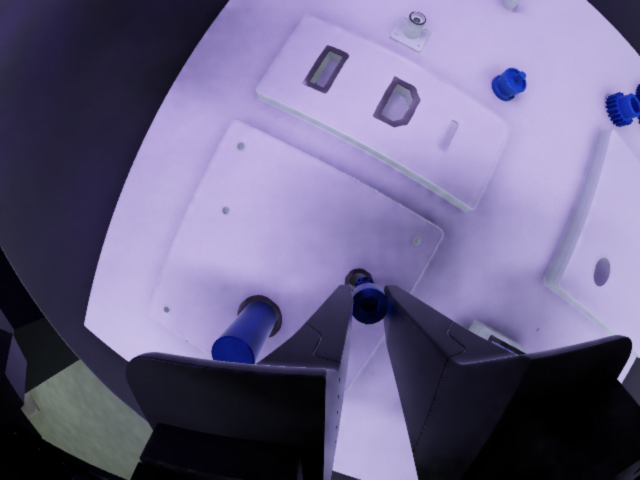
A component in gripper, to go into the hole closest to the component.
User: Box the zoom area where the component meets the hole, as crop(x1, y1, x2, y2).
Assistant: crop(310, 250, 410, 350)
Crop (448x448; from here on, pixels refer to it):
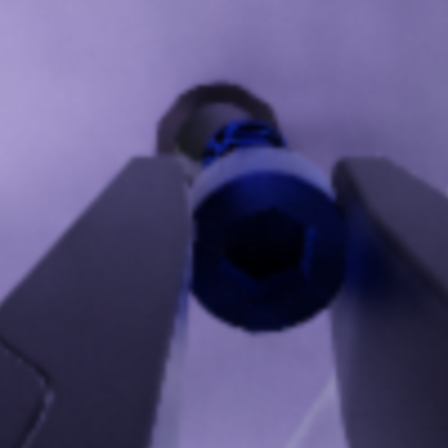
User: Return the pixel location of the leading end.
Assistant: (246, 160)
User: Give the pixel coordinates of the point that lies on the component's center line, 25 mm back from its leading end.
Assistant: (259, 241)
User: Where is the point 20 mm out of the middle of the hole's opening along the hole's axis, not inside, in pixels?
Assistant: (236, 201)
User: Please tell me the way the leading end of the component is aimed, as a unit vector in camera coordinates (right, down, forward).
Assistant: [0.10, -0.10, 0.99]
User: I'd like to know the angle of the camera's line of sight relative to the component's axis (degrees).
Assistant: 15°
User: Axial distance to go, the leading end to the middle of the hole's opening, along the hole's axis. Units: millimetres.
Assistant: Can't tell exactly when looking along the axis: roughly 0 to 11 mm. A look from the side would help.
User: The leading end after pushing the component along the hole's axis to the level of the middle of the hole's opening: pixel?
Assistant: (238, 140)
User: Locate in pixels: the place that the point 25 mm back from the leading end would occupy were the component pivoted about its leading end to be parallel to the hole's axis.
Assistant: (277, 240)
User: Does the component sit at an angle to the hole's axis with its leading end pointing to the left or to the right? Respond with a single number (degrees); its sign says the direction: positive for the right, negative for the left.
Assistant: +3
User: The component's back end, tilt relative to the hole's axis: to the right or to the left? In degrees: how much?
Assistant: Left, 3°
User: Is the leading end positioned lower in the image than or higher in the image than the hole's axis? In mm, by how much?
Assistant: Higher, 0.6 mm
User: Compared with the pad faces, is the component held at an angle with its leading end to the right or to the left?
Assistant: Right
